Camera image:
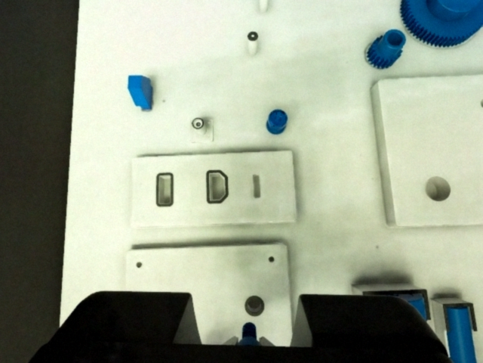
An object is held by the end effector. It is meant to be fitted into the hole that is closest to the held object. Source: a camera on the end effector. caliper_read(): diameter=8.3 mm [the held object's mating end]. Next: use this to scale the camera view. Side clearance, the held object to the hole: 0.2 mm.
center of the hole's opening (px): (254, 306)
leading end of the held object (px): (249, 328)
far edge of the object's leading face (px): (249, 335)
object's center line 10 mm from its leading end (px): (249, 337)
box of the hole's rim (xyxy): [247, 299, 261, 313]
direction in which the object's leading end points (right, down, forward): [0.04, 0.02, 1.00]
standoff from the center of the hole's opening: 13.9 mm
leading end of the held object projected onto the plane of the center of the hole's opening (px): (249, 320)

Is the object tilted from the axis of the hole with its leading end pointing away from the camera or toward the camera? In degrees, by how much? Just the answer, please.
toward, 8°

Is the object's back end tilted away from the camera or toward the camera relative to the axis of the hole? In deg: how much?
away, 8°

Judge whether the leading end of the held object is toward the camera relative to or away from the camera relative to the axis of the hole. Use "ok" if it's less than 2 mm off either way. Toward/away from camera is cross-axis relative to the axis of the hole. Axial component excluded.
away

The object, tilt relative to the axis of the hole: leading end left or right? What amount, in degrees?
right, 2°

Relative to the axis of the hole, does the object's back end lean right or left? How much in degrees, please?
left, 2°
